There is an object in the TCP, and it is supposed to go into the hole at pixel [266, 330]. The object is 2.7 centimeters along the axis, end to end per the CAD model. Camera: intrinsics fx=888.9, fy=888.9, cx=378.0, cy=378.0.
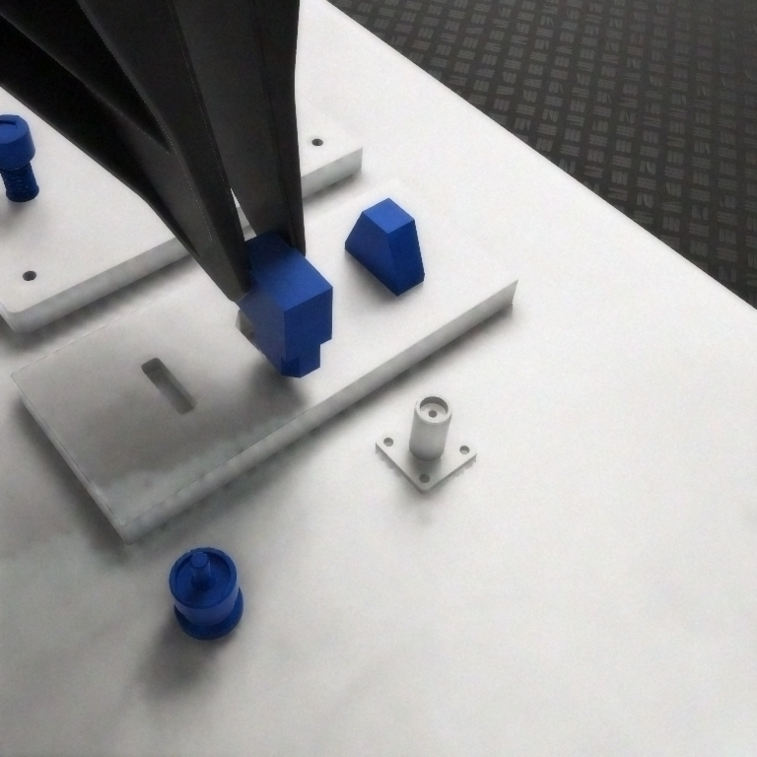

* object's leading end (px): x=283, y=351
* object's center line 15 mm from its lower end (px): x=281, y=306
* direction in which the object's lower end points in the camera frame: [-0.06, 0.61, 0.79]
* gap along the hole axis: 6.0 mm
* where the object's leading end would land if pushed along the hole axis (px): x=284, y=367
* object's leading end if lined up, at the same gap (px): x=265, y=314
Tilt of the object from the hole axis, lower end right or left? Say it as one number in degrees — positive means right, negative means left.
0
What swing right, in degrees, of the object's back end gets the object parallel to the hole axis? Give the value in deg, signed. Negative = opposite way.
0
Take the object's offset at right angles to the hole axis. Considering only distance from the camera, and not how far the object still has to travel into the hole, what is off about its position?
It is too close to the camera
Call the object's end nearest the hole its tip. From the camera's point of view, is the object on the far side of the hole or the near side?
The near side
